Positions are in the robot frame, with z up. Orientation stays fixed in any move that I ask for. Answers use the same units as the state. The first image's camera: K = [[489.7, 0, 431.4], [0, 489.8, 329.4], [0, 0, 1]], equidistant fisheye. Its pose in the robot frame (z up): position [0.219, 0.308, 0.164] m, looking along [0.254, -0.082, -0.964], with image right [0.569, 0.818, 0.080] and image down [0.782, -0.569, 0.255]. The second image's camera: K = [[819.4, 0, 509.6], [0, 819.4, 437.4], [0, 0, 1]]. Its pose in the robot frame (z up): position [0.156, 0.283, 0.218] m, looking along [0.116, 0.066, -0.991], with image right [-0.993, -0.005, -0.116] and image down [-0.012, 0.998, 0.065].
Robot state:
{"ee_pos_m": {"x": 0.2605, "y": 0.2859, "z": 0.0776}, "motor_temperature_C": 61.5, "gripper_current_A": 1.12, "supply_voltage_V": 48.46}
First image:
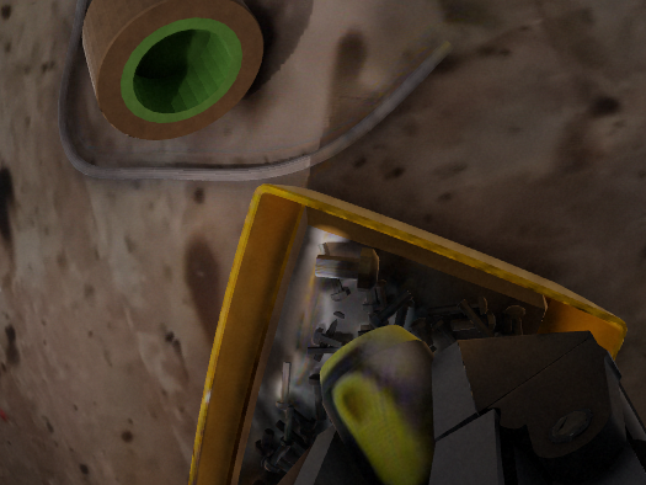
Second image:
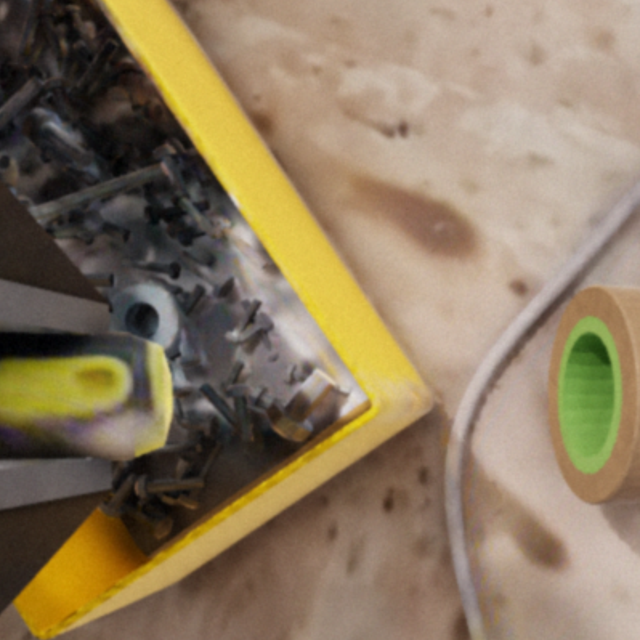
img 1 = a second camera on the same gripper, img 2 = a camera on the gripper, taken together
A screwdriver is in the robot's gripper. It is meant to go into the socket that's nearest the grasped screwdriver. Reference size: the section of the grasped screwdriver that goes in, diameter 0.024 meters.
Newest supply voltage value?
48.46 V
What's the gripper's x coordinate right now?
0.2605
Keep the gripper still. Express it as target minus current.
{"x": 0.0000, "y": 0.0000, "z": 0.0000}
